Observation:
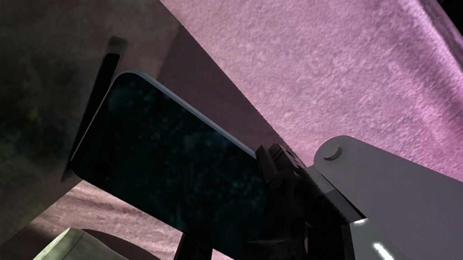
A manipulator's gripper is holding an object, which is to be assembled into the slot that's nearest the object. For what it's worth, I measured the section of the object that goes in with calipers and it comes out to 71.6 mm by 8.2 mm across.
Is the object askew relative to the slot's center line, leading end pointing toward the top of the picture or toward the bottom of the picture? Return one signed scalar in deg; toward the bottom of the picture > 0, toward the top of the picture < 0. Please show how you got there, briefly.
Leading end at [95, 119]
50 mm back along its center line: [177, 169]
If it were straight, that would be at [182, 161]
The difference has a component of 9.5 px toward the bottom of the picture
At about 1.78 px/mm, that's 9.5 / 1.78 = 5.3 mm
Its back end leans asin(5.3 / 50) = 6° that way, so its leading end points toward the top of the picture
So: -6
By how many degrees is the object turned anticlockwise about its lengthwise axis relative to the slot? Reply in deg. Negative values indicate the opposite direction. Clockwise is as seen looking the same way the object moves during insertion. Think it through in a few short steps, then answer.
Across its leading end, its midline runs from [73, 161] to [122, 70]
Matched to the slot, that would run from [75, 160] to [120, 70]
So it's rolled about 2° clockwise
So: -2
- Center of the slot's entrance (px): [91, 117]
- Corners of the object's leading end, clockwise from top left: [116, 69], [127, 70], [79, 157], [66, 164]
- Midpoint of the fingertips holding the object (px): [232, 196]
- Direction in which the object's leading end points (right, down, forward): [-0.79, -0.58, -0.20]
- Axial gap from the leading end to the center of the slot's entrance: 3.2 mm
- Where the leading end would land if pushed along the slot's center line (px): [89, 116]
